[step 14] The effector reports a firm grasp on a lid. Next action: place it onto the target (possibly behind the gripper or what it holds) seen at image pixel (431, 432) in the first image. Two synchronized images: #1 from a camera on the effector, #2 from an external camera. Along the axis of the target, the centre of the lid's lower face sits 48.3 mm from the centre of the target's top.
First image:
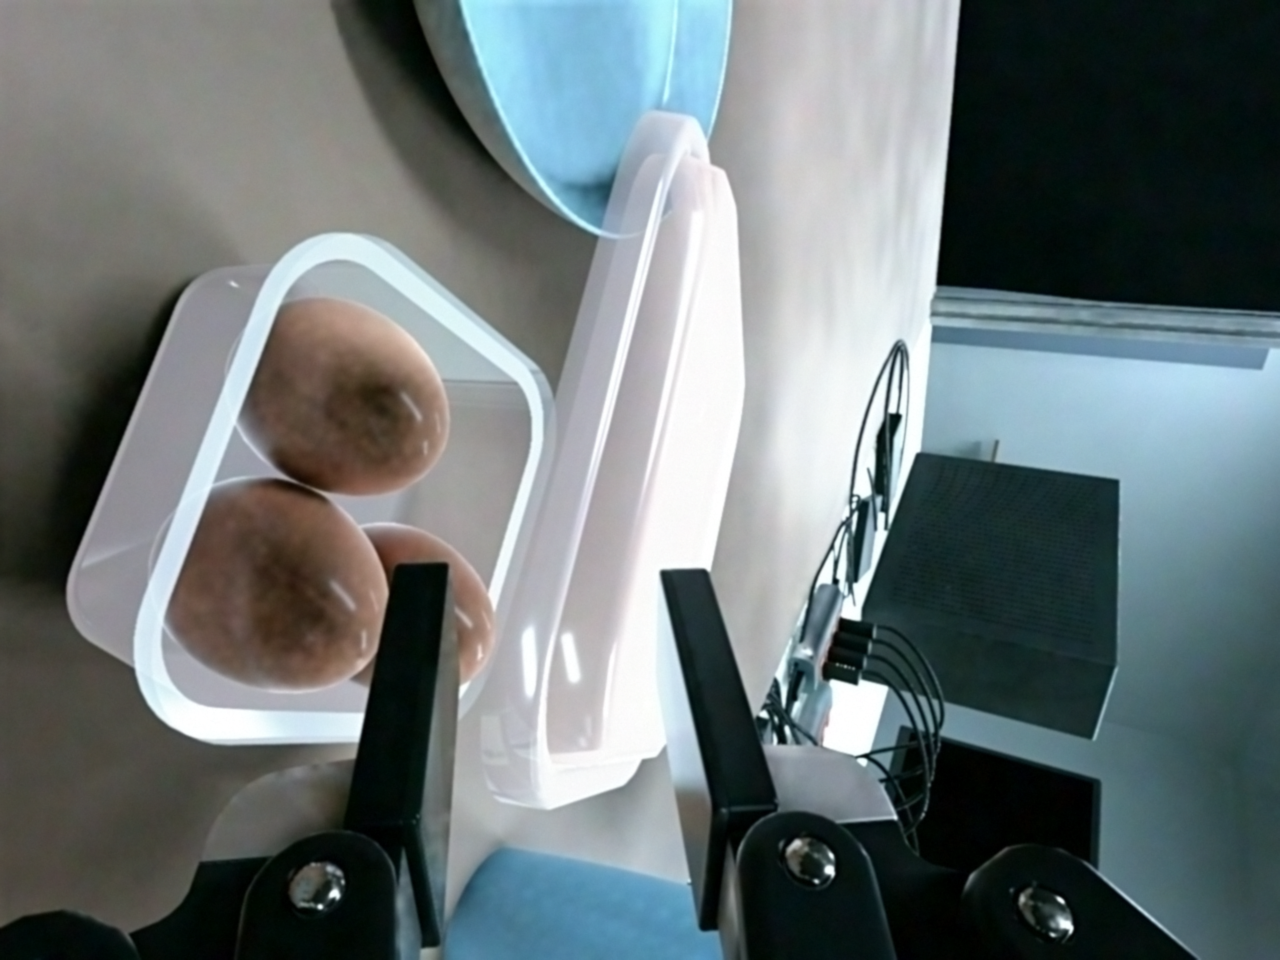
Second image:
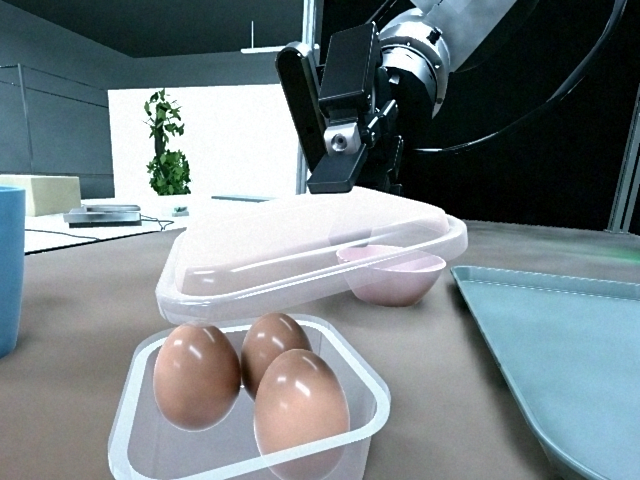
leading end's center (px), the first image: (630, 494)
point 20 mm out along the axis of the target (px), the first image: (511, 446)
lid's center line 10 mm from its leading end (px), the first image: (685, 504)
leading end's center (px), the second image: (302, 241)
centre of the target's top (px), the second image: (298, 354)
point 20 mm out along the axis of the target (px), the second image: (300, 310)
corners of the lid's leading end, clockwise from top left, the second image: (181, 238), (363, 200), (501, 246), (145, 348)
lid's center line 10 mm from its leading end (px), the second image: (298, 218)
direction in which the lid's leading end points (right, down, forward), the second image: [0.14, 0.94, 0.31]
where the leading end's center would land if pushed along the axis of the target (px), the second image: (298, 348)
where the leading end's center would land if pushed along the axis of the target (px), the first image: (418, 455)
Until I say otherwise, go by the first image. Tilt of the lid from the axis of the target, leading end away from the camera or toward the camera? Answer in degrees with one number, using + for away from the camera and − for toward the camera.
-13
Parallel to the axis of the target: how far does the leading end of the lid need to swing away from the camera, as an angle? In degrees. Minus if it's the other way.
13
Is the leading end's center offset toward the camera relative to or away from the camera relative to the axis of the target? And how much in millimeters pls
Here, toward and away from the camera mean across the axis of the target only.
toward, 3 mm
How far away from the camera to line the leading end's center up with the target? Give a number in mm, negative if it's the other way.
3
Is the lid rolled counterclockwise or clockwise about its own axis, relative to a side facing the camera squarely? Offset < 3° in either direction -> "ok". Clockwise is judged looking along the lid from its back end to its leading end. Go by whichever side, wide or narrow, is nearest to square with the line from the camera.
clockwise
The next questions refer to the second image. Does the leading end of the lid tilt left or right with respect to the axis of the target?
right
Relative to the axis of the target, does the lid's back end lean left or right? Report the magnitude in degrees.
left, 11°
